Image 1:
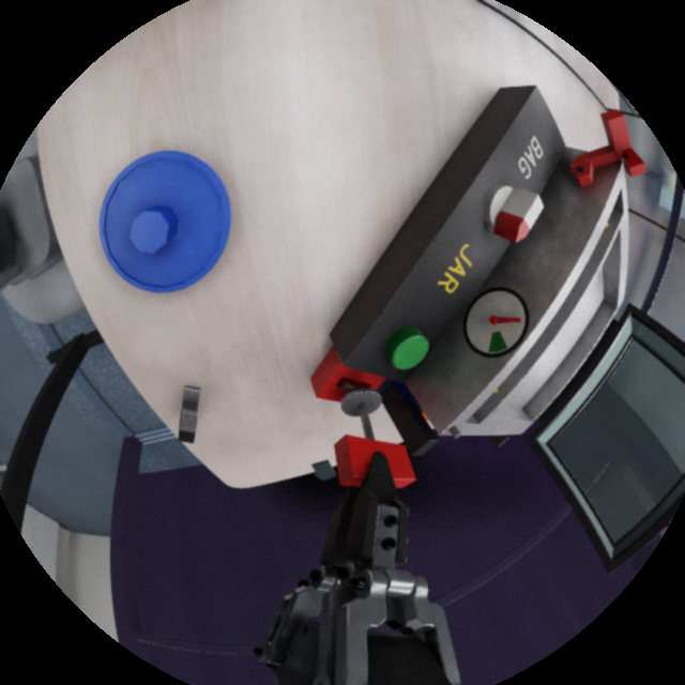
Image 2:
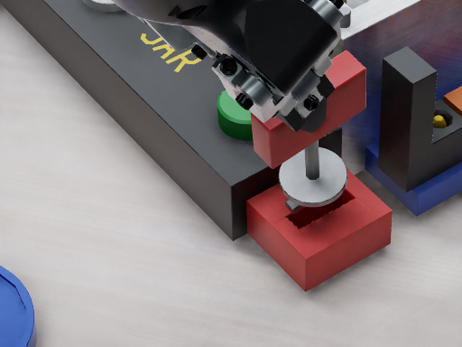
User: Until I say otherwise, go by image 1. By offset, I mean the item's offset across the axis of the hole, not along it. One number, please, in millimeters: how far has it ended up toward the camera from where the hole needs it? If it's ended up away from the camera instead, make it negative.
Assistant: +2.7 mm

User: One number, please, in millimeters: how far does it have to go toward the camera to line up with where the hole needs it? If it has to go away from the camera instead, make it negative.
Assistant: -2.7 mm

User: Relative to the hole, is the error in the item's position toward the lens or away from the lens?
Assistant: Toward the lens

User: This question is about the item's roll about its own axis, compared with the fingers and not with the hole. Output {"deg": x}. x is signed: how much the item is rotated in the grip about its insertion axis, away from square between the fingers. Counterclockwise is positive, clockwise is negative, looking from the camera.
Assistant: {"deg": -6}

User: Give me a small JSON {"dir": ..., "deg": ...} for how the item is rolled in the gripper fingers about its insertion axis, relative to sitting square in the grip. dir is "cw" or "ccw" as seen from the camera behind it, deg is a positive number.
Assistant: {"dir": "cw", "deg": 6}

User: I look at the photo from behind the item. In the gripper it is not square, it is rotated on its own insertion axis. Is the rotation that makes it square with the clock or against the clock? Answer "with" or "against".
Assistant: against

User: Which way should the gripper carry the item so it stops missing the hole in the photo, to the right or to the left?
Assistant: It should carry it to the left.

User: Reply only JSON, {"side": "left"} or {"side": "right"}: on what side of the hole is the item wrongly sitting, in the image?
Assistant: {"side": "right"}

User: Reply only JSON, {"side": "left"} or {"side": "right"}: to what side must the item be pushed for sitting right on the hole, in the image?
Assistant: {"side": "left"}

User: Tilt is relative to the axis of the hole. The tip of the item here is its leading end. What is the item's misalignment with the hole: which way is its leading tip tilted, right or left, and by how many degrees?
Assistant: Right, 10 degrees

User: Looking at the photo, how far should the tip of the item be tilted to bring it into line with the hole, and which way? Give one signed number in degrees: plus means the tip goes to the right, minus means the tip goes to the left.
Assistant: -10°

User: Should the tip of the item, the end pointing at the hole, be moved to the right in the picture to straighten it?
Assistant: No
